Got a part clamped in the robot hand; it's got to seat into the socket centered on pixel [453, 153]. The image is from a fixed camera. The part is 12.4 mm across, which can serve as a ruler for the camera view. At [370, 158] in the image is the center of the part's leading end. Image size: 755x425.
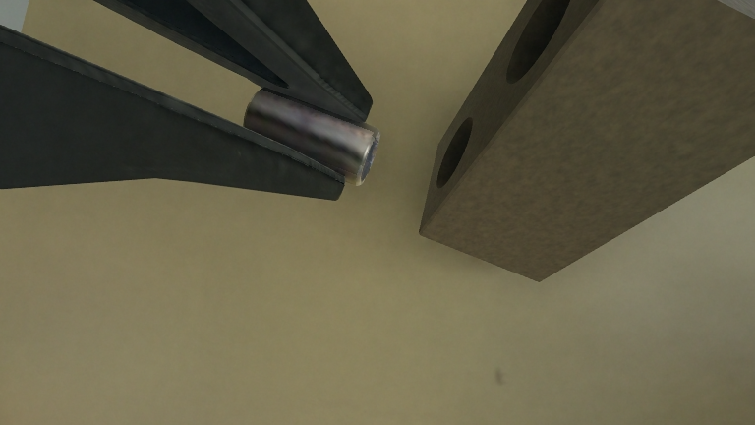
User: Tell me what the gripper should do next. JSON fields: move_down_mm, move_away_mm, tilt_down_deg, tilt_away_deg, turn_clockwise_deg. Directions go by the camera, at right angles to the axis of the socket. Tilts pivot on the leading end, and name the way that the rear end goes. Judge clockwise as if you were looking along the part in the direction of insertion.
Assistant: {"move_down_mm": -7.7, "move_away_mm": 8.6, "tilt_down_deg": -2, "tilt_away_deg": -9, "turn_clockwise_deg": 0}

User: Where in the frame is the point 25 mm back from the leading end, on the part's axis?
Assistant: [258, 115]

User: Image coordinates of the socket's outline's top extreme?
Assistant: [469, 116]

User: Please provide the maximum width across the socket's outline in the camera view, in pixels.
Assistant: 78 px

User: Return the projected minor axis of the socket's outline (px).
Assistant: 17 px

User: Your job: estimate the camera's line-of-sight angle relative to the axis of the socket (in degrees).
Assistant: 77.5 degrees

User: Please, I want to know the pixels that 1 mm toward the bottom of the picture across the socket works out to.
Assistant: 4.5

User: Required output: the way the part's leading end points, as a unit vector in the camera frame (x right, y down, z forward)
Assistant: [0.93, 0.37, -0.07]

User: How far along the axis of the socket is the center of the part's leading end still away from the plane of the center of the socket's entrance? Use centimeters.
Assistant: 1.71 cm

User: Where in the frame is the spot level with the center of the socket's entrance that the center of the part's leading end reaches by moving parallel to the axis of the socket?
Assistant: [447, 190]

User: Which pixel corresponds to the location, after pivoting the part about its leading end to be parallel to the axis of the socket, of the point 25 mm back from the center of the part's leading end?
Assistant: [252, 109]

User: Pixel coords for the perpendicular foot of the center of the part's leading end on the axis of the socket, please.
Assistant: [383, 123]
